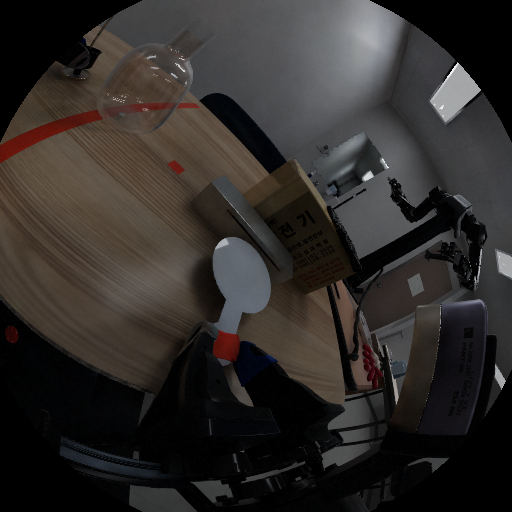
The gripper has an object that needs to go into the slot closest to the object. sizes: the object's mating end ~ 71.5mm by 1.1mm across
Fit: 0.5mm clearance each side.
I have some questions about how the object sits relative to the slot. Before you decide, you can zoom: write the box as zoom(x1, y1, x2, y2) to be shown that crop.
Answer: zoom(100, 160, 340, 400)
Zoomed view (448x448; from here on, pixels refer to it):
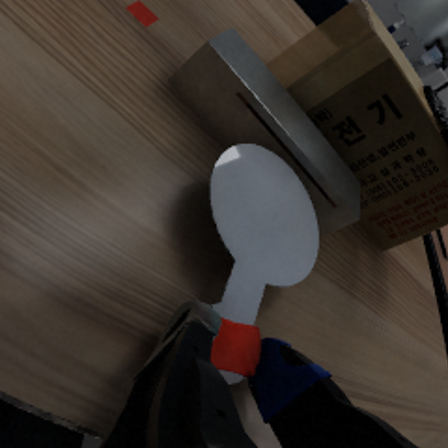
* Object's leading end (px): (286, 164)
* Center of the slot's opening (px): (289, 153)
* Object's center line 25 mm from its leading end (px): (276, 196)
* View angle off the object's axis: 41°
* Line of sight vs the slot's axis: 31°
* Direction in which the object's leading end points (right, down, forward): [0.20, -0.66, 0.73]
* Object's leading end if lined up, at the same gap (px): (287, 159)
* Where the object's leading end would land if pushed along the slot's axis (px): (288, 158)
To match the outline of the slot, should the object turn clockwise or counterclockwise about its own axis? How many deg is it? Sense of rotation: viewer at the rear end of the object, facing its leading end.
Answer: 0°
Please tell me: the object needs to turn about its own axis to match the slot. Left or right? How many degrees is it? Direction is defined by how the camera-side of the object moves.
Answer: 0°
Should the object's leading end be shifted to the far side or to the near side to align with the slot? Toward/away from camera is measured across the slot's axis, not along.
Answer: Near side
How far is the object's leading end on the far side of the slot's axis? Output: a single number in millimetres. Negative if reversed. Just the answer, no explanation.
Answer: 3.4
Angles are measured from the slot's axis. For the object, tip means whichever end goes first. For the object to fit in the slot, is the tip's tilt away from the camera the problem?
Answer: No
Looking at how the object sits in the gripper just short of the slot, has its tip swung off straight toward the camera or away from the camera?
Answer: Its tip has swung 9° toward the camera.
